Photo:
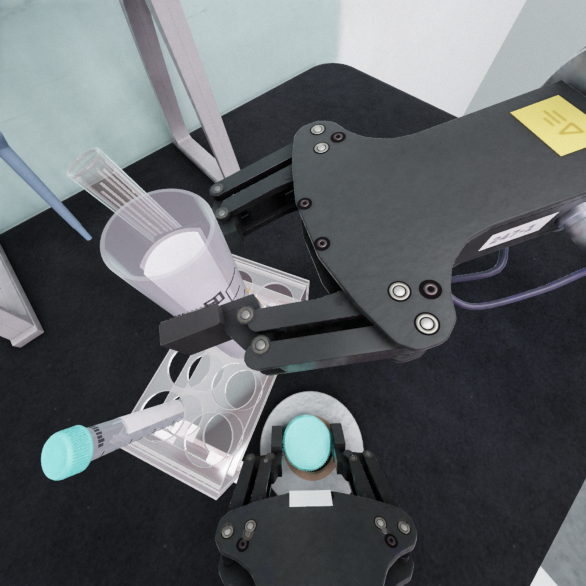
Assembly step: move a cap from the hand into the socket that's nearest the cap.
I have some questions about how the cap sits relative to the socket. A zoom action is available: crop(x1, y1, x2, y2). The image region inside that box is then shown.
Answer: crop(270, 390, 380, 500)
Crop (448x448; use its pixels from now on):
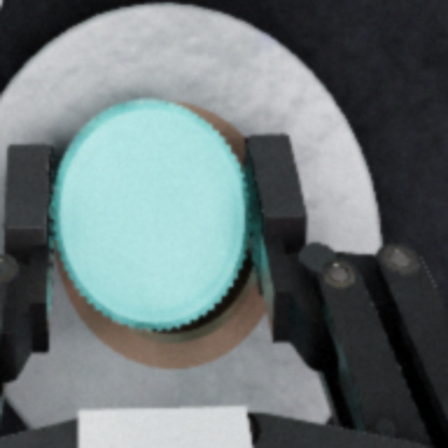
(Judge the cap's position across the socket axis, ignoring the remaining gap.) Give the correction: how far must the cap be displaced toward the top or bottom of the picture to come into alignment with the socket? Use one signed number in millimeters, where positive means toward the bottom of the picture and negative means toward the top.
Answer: +4 mm
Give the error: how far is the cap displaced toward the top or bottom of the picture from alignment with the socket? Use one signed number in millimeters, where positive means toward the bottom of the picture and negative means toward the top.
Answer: -4 mm
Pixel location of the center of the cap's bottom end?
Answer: (149, 206)
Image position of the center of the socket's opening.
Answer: (168, 228)
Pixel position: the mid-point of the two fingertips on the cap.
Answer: (147, 156)
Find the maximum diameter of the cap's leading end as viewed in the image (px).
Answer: 223 px
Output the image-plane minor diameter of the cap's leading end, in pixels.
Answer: 192 px
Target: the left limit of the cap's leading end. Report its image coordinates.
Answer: (52, 205)
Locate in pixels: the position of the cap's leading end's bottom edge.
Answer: (151, 321)
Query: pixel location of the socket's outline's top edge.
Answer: (165, 122)
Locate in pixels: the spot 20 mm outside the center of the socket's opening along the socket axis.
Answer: (173, 243)
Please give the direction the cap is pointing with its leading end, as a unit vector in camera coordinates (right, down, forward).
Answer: [0.01, 0.45, 0.89]
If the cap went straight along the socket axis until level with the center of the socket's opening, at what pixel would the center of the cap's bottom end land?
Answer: (148, 201)
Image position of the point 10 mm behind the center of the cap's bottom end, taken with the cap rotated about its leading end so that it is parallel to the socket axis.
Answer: (150, 211)
